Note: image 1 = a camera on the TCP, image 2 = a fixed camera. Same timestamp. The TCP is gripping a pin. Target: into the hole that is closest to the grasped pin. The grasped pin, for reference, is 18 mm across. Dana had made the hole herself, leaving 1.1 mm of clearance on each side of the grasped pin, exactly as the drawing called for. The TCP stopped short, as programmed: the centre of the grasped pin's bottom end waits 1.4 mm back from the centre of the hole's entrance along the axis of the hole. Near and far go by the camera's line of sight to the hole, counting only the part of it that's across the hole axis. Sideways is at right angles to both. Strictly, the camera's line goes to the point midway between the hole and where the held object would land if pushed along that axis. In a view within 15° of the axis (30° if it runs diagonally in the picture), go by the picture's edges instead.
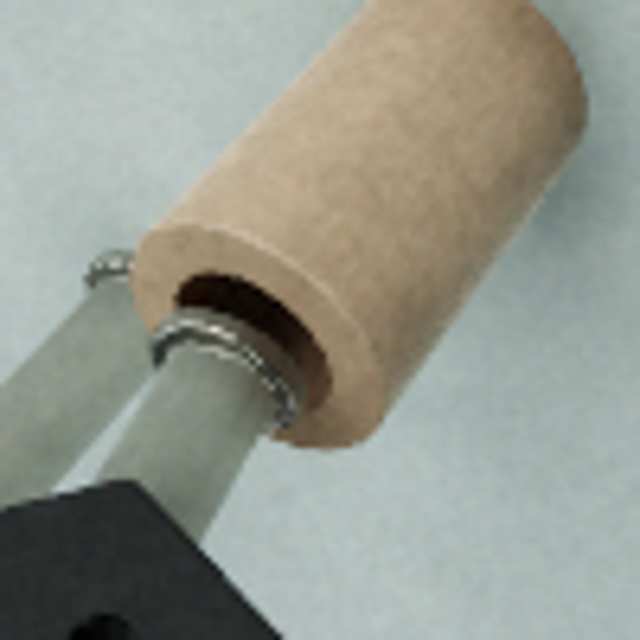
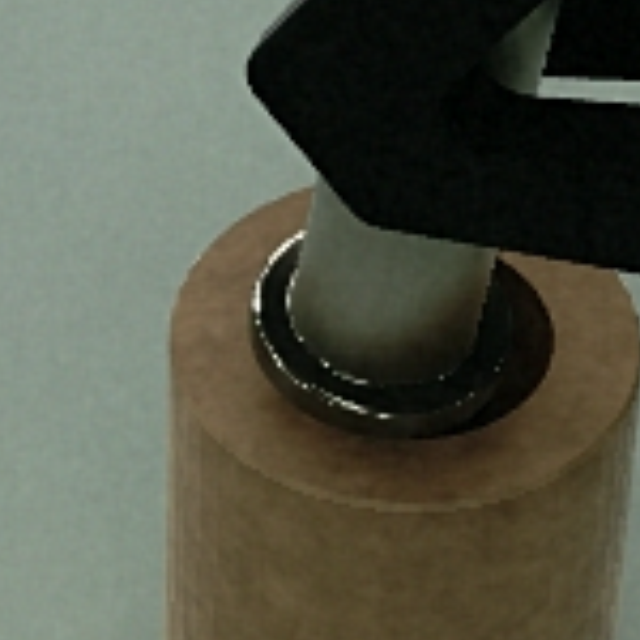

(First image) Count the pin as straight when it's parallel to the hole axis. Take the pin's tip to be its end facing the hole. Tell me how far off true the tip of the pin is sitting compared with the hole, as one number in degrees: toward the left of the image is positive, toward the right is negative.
8°
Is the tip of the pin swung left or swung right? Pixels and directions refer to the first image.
It's swung left.
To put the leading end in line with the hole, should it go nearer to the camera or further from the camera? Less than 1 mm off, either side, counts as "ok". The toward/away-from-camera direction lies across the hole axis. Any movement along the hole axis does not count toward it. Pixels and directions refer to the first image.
nearer
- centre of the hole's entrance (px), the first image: (252, 344)
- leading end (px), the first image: (233, 362)
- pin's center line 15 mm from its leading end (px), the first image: (170, 471)
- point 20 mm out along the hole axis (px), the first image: (142, 476)
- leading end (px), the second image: (377, 340)
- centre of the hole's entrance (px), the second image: (408, 334)
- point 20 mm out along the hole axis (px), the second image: (420, 121)
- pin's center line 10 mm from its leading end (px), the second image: (399, 246)
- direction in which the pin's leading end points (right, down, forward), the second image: [-0.23, 0.62, 0.75]
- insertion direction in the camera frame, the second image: [-0.11, 0.70, 0.70]
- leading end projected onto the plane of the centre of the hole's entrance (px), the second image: (376, 354)
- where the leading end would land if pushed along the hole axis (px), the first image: (241, 354)
